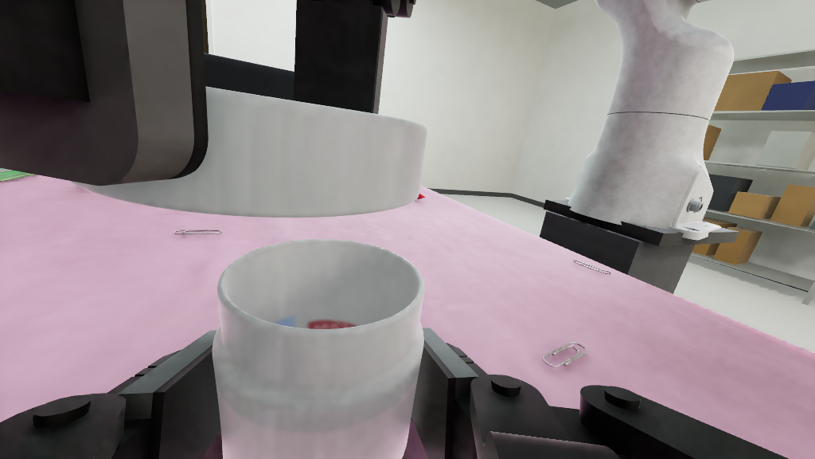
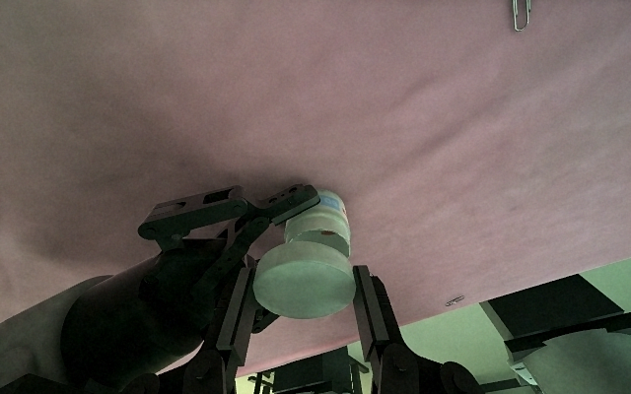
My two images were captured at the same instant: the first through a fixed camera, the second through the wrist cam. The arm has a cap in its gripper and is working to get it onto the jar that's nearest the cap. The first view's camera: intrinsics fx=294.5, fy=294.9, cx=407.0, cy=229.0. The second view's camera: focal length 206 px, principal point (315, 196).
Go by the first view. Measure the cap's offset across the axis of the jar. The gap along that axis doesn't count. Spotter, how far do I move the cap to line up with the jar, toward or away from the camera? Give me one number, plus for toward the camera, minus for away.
-3.4 mm
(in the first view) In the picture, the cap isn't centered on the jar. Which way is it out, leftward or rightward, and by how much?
Leftward, 10.7 mm
